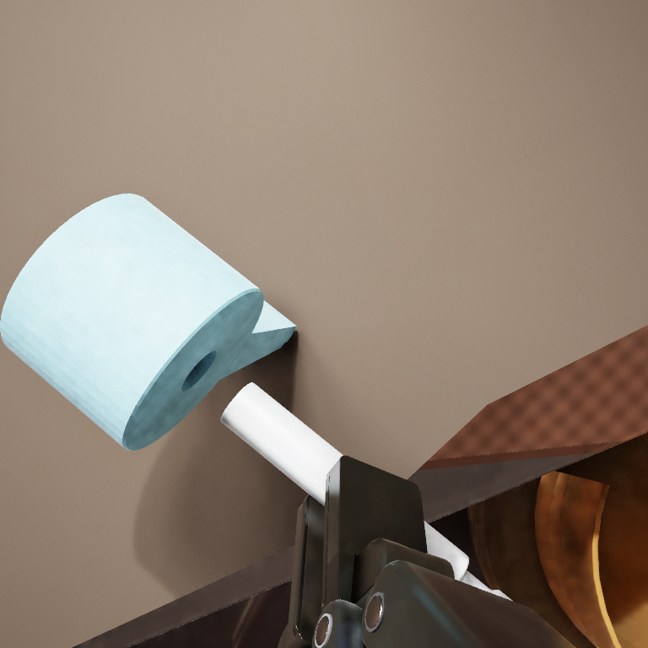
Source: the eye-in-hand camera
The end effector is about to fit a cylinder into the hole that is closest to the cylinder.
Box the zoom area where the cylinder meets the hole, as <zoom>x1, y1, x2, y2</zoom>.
<zoom>150, 310, 350, 510</zoom>
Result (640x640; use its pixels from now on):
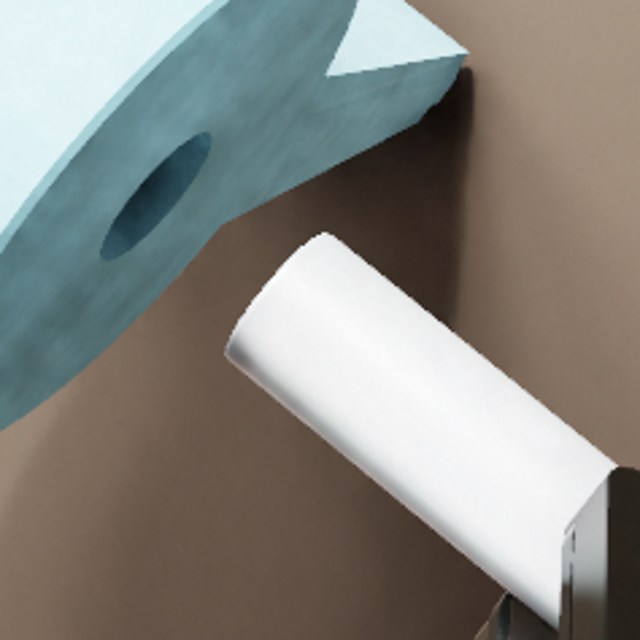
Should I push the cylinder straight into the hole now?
No. Move the cylinder 3.4 mm away from the camera. Then push it straight in.
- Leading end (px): (275, 292)
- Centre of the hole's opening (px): (156, 197)
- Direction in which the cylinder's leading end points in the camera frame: [-0.78, -0.61, 0.14]
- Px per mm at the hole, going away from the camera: 3.1
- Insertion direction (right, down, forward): [-0.78, -0.61, 0.14]
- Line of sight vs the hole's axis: 76 degrees
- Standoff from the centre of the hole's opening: 12.8 mm
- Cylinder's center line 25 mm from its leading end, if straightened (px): (530, 502)
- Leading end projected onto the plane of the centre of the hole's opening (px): (149, 189)
